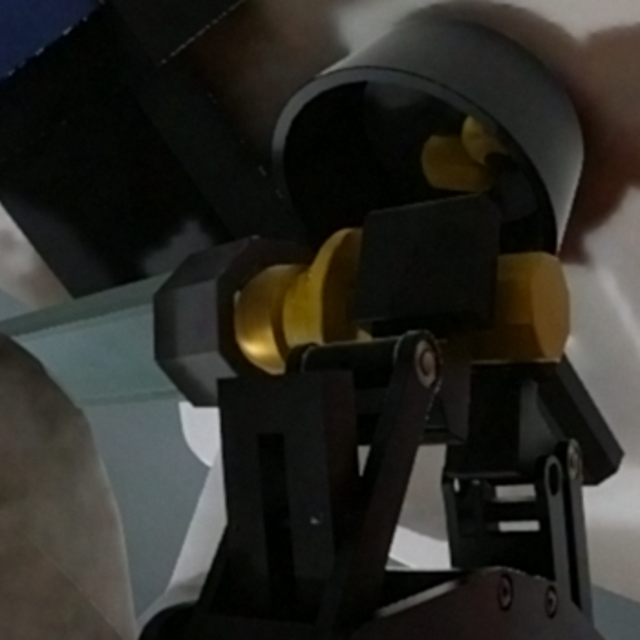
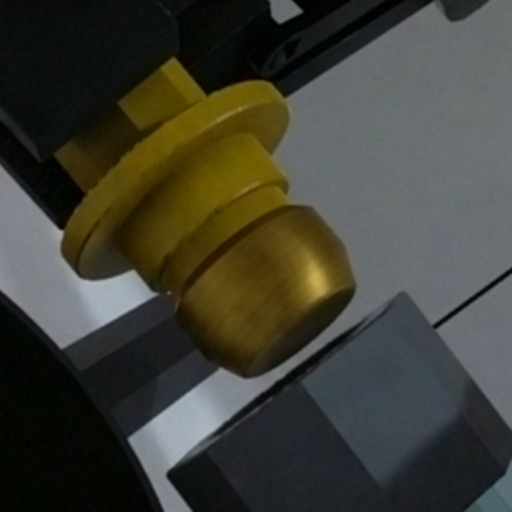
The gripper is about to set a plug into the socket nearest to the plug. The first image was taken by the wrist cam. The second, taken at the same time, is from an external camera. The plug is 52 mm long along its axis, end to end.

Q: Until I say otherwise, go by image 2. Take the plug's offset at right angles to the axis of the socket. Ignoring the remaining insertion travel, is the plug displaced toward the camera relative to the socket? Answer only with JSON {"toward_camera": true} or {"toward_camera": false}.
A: {"toward_camera": true}
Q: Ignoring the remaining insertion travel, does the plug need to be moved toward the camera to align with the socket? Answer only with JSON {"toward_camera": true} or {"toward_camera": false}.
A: {"toward_camera": false}
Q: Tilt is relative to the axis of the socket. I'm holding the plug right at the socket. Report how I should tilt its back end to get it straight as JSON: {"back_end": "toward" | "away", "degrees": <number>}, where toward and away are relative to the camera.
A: {"back_end": "toward", "degrees": 13.0}
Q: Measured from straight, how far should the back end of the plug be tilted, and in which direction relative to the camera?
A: 13.0°, toward the camera
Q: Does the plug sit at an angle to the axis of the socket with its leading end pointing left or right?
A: right
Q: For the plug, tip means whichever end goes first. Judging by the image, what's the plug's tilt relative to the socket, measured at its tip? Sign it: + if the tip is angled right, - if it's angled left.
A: 2.1°
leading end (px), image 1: (261, 321)
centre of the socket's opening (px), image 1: (282, 320)
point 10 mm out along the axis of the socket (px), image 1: (320, 312)
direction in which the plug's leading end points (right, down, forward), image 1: [-0.91, 0.09, 0.40]
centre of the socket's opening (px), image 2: (285, 381)
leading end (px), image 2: (301, 333)
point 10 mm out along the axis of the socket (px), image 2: (226, 304)
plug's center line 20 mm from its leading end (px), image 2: (180, 186)
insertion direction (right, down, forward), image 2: [0.61, 0.80, -0.03]
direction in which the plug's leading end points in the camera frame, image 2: [0.62, 0.74, -0.26]
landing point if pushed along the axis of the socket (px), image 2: (319, 357)
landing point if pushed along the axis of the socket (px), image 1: (250, 323)
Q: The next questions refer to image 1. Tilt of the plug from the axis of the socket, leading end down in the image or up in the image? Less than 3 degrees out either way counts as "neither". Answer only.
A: up
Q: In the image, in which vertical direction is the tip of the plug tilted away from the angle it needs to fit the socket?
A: Up
